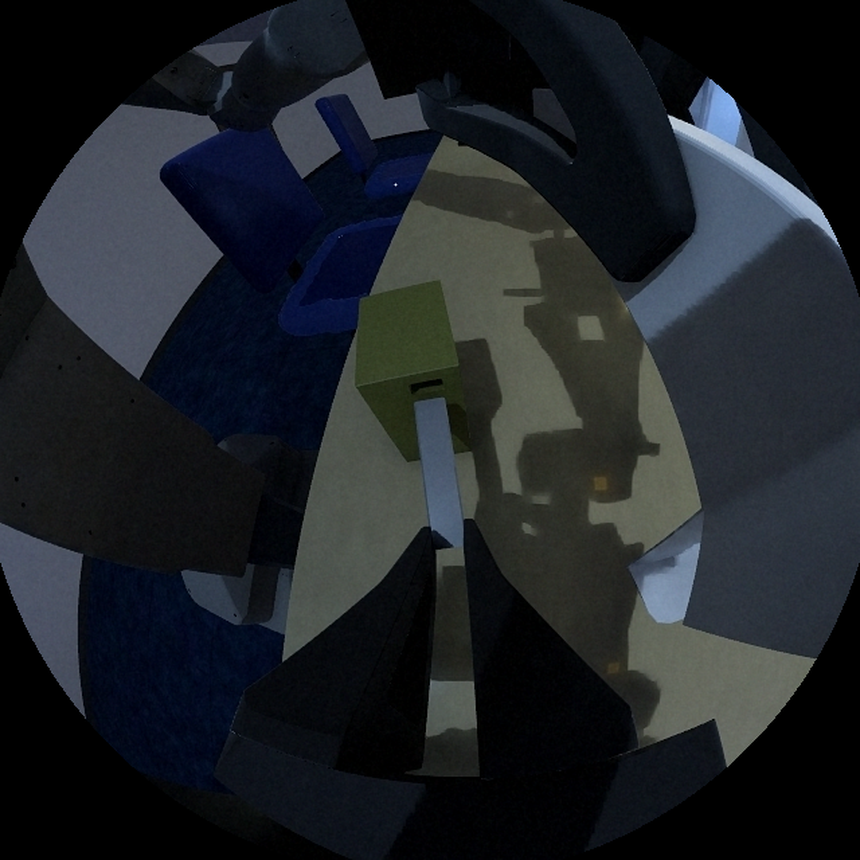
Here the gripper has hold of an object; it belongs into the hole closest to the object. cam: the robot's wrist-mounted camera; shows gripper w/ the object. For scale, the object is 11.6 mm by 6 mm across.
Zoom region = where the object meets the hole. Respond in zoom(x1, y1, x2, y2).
zoom(350, 350, 540, 540)
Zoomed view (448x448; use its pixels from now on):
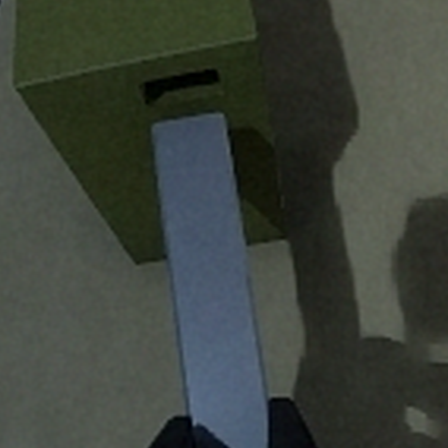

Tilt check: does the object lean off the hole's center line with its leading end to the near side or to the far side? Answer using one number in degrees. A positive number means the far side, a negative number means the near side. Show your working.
If it were straight, the object would be seen about 58° from end-on
It's seen about 62° from end-on
Its back end leans 62 - 58 = 4° to the far side, so its leading end points to the near side
Answer: -4

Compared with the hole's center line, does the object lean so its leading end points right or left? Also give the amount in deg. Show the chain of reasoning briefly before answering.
Leading end at (189, 126)
30 mm back along its center line: (215, 308)
If it were straight, that would be at (211, 304)
The difference has a component of 2.9 px right
At about 6.98 px/mm, that's 2.9 / 6.98 = 0.4 mm
Its back end leans asin(0.4 / 30) = 1° that way, so its leading end points left
Answer: Left, 1°

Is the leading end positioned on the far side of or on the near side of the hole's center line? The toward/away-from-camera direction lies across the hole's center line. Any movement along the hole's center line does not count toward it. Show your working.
Leading end at (189, 126), hole at (181, 88)
Gap along the axis ≈ 5.6 mm
Pushed straight in, it lands at (185, 97)
Its miss has a component of 9.9 px to the far side
Scale that way ≈ 3.53 px/mm
Offset = 9.9 / 3.53 = 2.8 mm
Answer: Far side
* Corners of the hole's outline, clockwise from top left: (136, 83), (217, 67), (223, 93), (147, 108)
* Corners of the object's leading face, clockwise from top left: (150, 123), (223, 111), (226, 128), (156, 140)
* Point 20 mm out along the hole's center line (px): (195, 198)
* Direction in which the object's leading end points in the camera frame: [-0.12, -0.91, 0.39]
